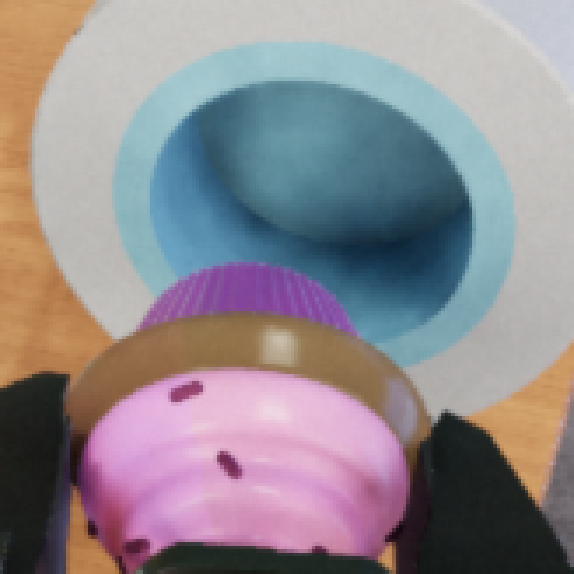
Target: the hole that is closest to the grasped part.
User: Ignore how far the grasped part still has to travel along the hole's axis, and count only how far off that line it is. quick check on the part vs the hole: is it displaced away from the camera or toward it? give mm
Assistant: away from the camera, 5 mm

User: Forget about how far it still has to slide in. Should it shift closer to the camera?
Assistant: Yes

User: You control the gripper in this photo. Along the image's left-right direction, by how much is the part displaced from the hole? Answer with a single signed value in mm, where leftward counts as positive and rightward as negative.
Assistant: +4 mm

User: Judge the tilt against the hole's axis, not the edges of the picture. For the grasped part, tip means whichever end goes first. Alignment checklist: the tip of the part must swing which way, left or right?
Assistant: right

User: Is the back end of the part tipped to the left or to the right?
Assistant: right

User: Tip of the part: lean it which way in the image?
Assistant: Right
